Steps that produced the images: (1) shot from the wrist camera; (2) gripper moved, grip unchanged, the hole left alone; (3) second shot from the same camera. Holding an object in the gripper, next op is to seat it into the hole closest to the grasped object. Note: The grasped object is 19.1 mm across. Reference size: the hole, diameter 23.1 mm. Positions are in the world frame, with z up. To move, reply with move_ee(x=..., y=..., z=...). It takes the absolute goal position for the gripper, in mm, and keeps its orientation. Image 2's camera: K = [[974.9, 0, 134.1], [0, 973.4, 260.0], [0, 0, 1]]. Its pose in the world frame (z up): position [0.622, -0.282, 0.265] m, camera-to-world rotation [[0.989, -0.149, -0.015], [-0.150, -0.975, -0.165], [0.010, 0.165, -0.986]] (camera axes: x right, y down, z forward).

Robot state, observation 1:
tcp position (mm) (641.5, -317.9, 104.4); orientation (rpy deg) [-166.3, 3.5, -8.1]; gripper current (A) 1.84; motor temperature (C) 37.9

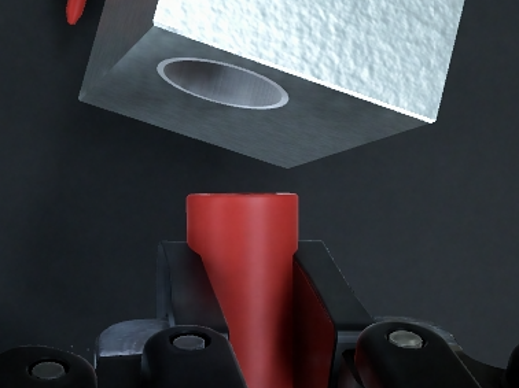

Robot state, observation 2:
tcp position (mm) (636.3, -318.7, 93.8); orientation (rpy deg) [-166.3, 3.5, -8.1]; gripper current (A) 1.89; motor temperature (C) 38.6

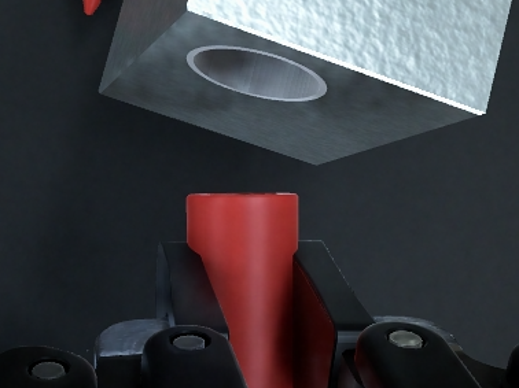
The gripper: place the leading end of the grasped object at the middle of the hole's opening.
move_ee(x=642.7, y=-299.1, z=83.6)

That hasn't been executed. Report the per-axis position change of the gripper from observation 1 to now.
(-5.2, -0.8, -10.6)
